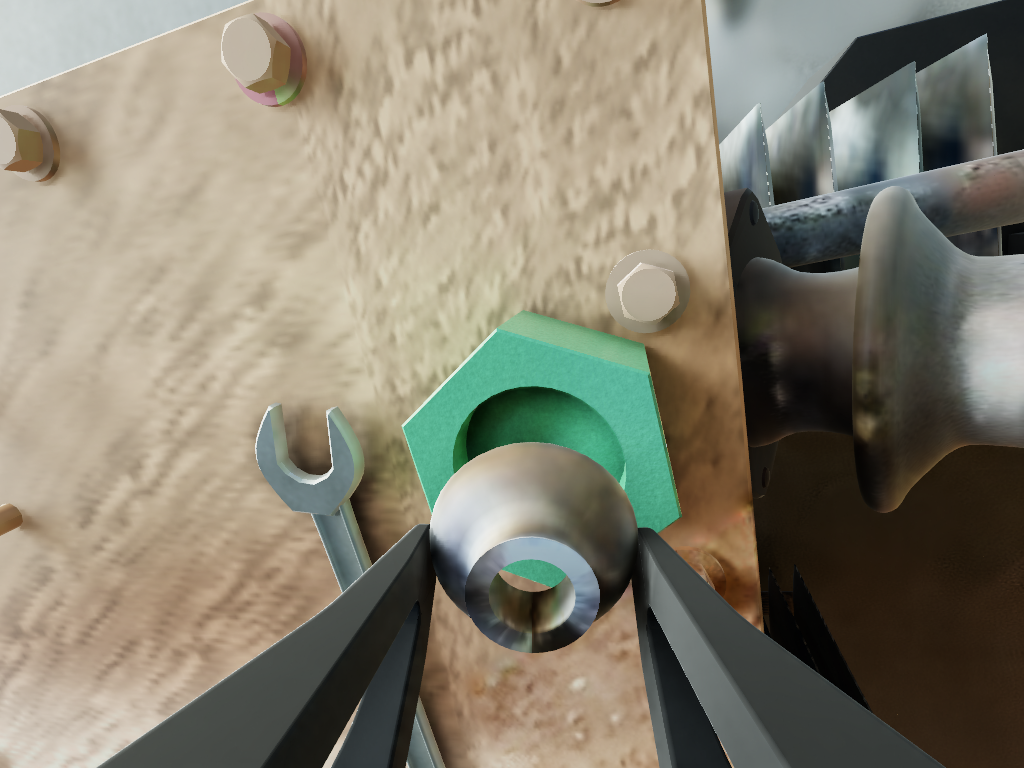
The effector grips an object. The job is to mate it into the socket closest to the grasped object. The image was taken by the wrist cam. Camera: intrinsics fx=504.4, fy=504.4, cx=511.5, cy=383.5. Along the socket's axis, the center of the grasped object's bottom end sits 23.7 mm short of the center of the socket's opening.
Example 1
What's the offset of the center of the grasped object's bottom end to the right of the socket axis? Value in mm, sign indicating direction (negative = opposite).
3.9

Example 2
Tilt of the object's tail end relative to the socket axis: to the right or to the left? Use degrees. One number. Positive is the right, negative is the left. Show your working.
Leading end at (532, 532)
20 mm back along its center line: (531, 595)
If it were straight, that would be at (513, 595)
The difference has a component of 17.4 px to the right
At about 5.83 px/mm, that's 17.4 / 5.83 = 3.0 mm
Its tail end leans asin(3.0 / 20) = 9° that way, so its leading end points to the left
Answer: 9

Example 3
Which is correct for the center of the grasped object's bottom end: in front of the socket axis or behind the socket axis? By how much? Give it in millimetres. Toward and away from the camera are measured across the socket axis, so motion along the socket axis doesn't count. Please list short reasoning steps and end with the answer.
Leading end at (532, 532), socket at (536, 470)
Gap along the axis ≈ 23.7 mm
Pushed straight in, it lands at (548, 482)
Its miss has a component of 6.9 px away from the viewer
Scale that way ≈ 3.52 px/mm
Offset = 6.9 / 3.52 = 2.0 mm
Answer: Behind, 2.0 mm

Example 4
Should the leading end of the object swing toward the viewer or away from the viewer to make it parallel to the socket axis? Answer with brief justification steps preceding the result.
Leading end at (532, 532)
20 mm back along its center line: (531, 595)
If it were straight, that would be at (513, 595)
The difference has a component of 5.1 px toward the viewer
At about 4.75 px/mm, that's 5.1 / 4.75 = 1.1 mm
Its tail end leans asin(1.1 / 20) = 3° that way, so its leading end points away from the viewer
Answer: Toward

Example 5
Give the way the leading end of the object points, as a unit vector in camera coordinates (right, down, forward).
[0.05, -0.26, 0.96]
